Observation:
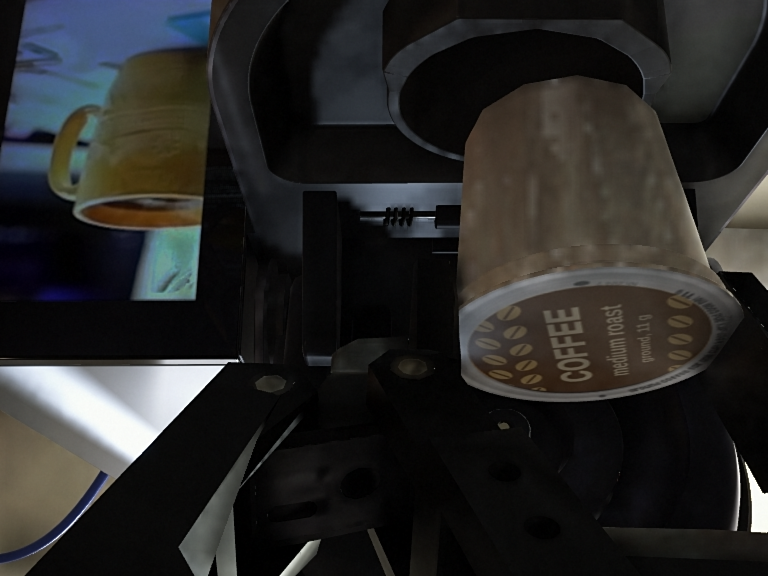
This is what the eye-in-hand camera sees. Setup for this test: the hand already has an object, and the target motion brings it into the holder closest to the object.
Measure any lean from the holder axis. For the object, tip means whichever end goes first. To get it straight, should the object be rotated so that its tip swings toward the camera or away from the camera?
Toward the camera
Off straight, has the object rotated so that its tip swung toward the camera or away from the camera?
Away from the camera
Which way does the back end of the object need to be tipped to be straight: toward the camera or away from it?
The back end needs to be tipped away from the camera.
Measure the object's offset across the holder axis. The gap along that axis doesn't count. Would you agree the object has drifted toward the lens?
No
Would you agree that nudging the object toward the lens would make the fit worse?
No
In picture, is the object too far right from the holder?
Yes
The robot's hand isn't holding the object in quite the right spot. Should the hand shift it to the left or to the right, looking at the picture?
It should shift it to the left.
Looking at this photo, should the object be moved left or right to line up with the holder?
It should be moved left.
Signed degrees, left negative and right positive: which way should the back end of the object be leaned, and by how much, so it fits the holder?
-1.9°
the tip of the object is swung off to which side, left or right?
left
